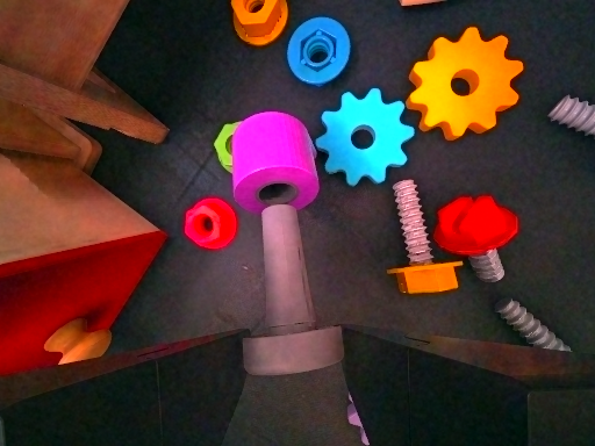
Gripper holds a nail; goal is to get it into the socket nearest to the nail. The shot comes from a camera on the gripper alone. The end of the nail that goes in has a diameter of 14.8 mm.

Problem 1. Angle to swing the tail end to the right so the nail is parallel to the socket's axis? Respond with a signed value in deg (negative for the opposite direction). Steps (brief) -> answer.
Leading end at [279, 211]
50 mm back along its center line: [293, 346]
If it were straight, that would be at [296, 347]
The difference has a component of 2.3 px to the left
At about 3.07 px/mm, that's 2.3 / 3.07 = 0.7 mm
Its tail end leans asin(0.7 / 50) = 1° that way, so its leading end points to the right
Answer: +1
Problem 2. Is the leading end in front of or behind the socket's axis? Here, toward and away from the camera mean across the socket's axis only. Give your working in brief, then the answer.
Leading end at [279, 211], socket at [277, 194]
Gap along the axis ≈ 7.2 mm
Pushed straight in, it lands at [277, 196]
Its miss has a component of 2.4 px away from the viewer
Scale that way ≈ 1.33 px/mm
Offset = 2.4 / 1.33 = 1.8 mm
Answer: Behind
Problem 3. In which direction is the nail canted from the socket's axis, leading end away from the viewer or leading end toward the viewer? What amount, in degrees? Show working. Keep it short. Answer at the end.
If it were straight, the nail would be seen about 60° from end-on
It's seen about 65° from end-on
Its tail end leans 65 - 60 = 5° away from the viewer, so its leading end points toward the viewer
Answer: 5 deg toward
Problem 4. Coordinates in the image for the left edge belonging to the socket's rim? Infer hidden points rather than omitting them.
[258, 196]
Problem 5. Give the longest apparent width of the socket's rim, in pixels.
37
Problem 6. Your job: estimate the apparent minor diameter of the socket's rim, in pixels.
21
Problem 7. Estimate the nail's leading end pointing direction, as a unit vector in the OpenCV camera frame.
[-0.12, -0.92, 0.37]
